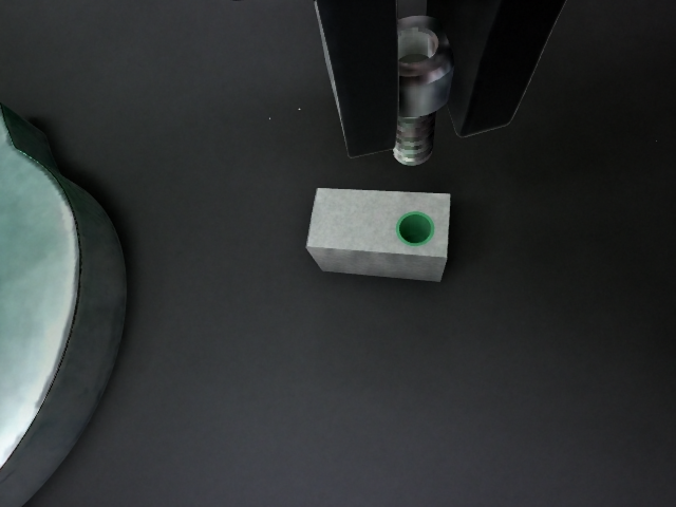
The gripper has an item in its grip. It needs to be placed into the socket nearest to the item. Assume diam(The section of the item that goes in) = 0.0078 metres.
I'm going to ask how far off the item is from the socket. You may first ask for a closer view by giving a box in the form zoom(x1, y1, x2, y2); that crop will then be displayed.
zoom(210, 0, 560, 350)
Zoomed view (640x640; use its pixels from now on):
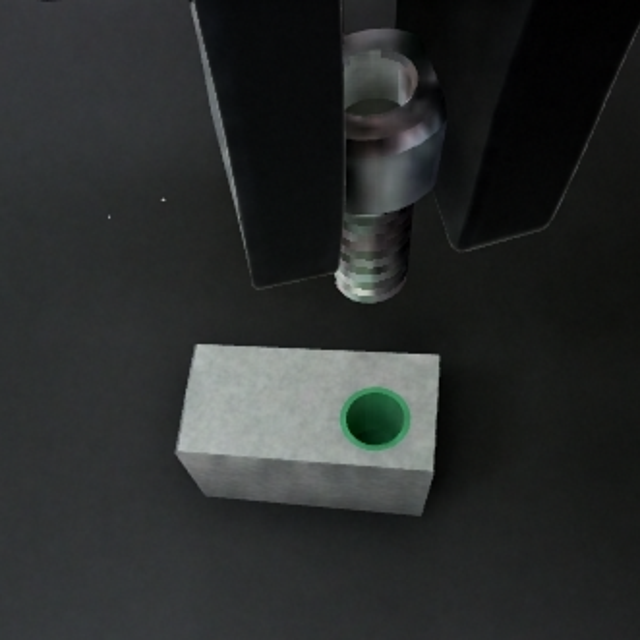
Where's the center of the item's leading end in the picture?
[370, 271]
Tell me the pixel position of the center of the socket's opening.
[375, 418]
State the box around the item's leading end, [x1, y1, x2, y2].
[334, 241, 408, 302]
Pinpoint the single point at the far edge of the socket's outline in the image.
[375, 392]
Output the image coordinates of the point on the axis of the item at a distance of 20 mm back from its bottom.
[371, 126]
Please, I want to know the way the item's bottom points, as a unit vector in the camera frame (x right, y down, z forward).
[0.18, 0.34, 0.92]
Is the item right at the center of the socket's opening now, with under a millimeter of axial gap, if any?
No
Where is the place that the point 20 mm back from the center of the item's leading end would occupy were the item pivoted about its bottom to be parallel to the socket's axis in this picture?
[373, 126]
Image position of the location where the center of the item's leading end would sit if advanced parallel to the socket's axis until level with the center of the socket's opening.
[368, 395]
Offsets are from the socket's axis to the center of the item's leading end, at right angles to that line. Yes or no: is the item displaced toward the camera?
No
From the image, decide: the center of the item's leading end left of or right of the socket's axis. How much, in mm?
Left, 1.1 mm
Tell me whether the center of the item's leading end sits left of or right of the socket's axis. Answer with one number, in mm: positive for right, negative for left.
-1.1
